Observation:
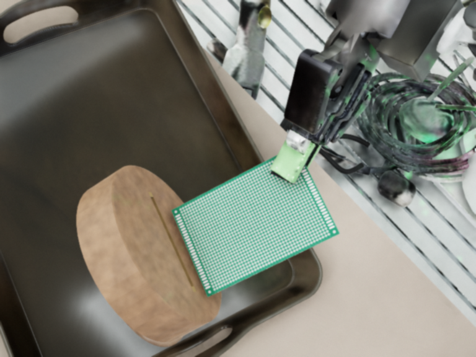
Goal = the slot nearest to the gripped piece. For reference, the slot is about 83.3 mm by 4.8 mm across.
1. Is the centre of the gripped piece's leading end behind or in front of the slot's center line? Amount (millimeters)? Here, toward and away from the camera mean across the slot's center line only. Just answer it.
Behind, 10 mm
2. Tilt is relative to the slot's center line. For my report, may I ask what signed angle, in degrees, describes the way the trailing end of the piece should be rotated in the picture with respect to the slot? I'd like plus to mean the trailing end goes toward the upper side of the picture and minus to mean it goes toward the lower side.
+3°
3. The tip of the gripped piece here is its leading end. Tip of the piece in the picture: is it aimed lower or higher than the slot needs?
higher
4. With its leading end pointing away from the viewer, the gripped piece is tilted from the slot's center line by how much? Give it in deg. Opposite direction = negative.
-5
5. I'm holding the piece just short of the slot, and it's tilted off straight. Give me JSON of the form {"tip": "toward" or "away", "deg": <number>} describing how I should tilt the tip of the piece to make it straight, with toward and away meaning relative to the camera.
{"tip": "away", "deg": 5}
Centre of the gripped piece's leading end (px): (189, 252)
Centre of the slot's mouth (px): (171, 240)
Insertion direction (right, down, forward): [-0.83, 0.50, 0.26]
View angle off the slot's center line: 66 degrees
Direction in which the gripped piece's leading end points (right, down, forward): [-0.87, 0.45, 0.18]
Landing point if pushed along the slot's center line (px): (185, 254)
